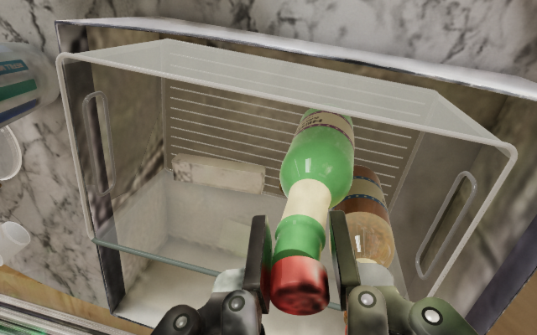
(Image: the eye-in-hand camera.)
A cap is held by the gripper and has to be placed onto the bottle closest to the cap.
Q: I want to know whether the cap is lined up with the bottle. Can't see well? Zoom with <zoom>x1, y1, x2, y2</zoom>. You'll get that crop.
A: <zoom>260, 220, 370, 330</zoom>
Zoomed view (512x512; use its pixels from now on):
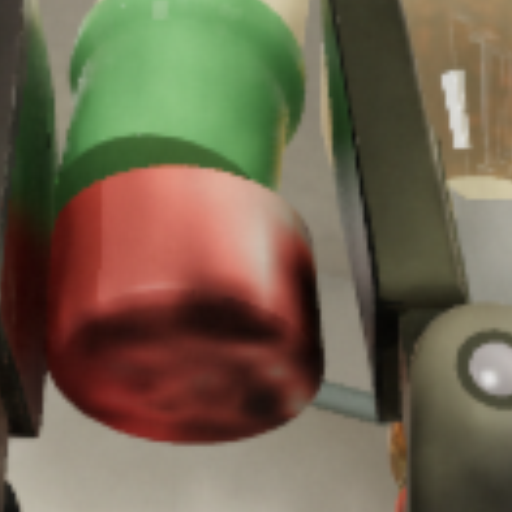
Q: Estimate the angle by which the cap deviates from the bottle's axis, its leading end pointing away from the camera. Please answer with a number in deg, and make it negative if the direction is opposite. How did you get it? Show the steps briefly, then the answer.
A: If it were straight, the cap would be seen about 47° from end-on
It's seen about 56° from end-on
Its rear end leans 56 - 47 = 9° further from the camera, so its leading end points nearer to the camera
=> -9
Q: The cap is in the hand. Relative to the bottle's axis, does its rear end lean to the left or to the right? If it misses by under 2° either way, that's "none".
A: Right
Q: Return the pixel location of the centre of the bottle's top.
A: (161, 220)
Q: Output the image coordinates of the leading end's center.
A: (181, 247)
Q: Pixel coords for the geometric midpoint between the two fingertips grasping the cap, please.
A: (183, 28)
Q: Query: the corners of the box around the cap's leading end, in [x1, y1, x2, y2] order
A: [52, 164, 313, 321]
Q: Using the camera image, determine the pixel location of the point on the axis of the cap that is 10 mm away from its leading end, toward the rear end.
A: (180, 346)
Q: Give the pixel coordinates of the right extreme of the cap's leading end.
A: (312, 260)
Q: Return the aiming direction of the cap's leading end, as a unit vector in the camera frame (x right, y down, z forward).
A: [0.09, -0.60, 0.80]
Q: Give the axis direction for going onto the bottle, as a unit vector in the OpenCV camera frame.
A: [0.20, -0.46, 0.87]
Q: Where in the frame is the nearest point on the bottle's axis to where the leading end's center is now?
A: (158, 240)
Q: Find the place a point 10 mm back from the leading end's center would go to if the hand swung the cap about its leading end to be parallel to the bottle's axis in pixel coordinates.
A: (169, 333)
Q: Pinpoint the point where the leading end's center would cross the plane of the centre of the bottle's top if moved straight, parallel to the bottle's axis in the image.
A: (184, 226)
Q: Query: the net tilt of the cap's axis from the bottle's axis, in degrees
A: 11°
